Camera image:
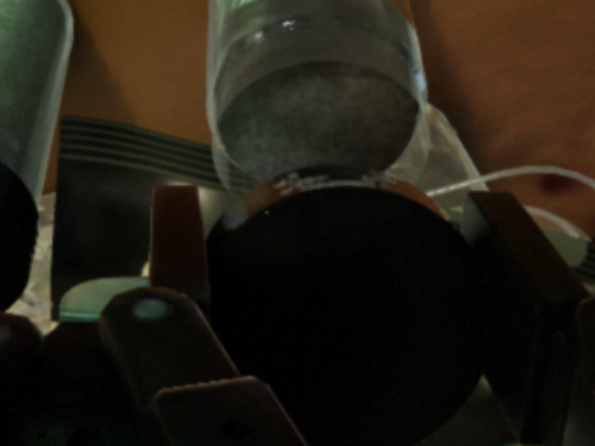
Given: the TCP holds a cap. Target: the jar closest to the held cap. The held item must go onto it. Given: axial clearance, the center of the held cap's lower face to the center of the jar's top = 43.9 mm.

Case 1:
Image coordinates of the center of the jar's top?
[317, 122]
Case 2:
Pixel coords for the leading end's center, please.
[331, 298]
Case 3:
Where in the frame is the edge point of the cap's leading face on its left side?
[191, 313]
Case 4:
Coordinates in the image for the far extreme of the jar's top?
[323, 194]
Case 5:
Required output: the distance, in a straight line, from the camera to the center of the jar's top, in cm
20.6 cm
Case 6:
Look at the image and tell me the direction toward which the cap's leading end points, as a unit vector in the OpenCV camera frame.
[0.05, -0.27, 0.96]
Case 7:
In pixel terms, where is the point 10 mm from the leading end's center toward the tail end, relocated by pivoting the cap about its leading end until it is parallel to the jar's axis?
[335, 347]
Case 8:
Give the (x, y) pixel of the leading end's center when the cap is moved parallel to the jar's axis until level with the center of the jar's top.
[315, 128]
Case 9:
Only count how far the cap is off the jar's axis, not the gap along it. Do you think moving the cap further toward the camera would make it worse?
No
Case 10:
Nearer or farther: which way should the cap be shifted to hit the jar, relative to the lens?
Nearer
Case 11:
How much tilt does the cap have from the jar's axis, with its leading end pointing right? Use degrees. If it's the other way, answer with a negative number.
-5
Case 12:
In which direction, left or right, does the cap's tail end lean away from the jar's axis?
right
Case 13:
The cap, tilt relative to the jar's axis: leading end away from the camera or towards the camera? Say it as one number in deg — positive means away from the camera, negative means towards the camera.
24
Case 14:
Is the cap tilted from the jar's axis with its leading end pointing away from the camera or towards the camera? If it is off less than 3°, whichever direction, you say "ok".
away
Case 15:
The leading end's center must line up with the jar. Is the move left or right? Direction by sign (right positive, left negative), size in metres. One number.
0.000
